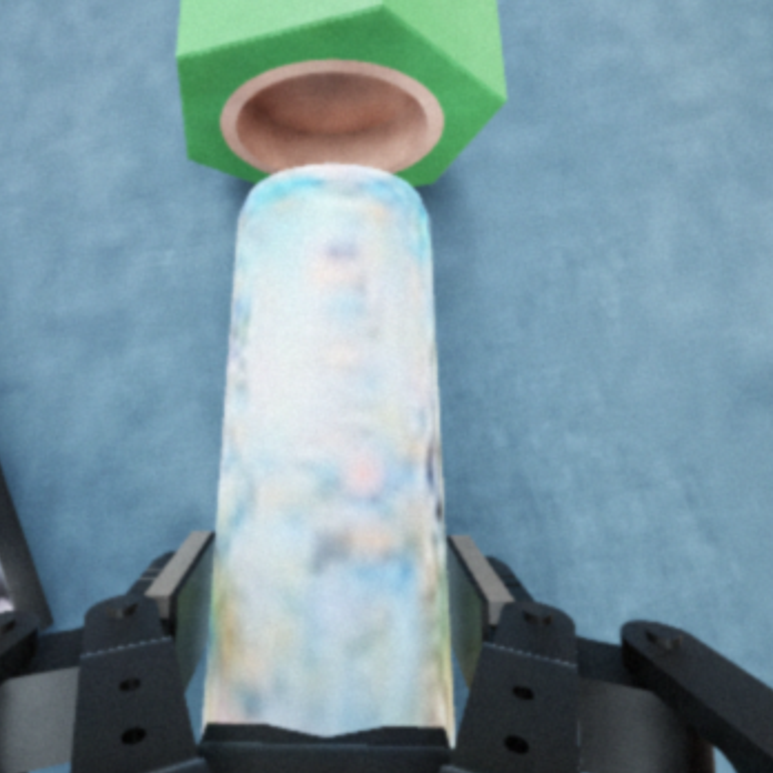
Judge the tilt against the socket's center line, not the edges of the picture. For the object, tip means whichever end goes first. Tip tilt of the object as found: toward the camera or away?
As found, the tip is tilted 2° away from the camera.

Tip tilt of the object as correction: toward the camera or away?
As correction, the tip should be tilted 2° toward the camera.

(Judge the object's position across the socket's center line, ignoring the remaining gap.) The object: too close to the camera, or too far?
Too far
